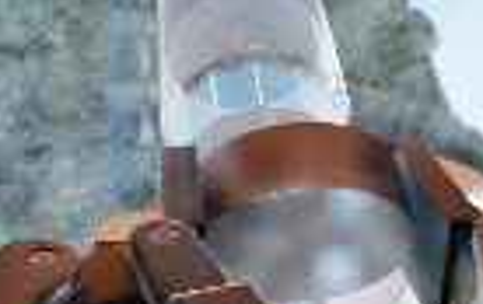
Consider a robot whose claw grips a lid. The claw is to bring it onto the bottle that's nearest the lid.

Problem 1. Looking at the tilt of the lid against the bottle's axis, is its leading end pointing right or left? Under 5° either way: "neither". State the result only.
neither
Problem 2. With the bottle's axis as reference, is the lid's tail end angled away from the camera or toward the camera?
Away
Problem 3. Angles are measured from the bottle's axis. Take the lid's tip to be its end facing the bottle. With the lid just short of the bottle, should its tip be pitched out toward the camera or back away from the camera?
Back away from the camera
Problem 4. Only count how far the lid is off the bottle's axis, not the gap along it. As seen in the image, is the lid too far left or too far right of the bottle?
Too far right
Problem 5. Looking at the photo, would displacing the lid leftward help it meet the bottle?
Yes
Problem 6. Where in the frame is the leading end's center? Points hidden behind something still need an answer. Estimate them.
x=292, y=186
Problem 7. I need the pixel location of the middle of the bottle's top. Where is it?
x=260, y=164
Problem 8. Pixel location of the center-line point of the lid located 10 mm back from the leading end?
x=299, y=228
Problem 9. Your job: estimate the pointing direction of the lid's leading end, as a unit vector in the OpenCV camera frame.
[-0.02, -0.78, 0.63]
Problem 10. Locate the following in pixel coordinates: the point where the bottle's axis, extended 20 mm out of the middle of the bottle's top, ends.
x=271, y=239
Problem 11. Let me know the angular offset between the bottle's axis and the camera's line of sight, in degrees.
47
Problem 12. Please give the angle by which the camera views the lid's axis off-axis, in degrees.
56
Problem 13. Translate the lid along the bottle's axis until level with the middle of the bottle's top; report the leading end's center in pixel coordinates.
x=287, y=154
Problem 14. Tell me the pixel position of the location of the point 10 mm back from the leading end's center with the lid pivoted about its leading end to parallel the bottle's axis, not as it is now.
x=299, y=225
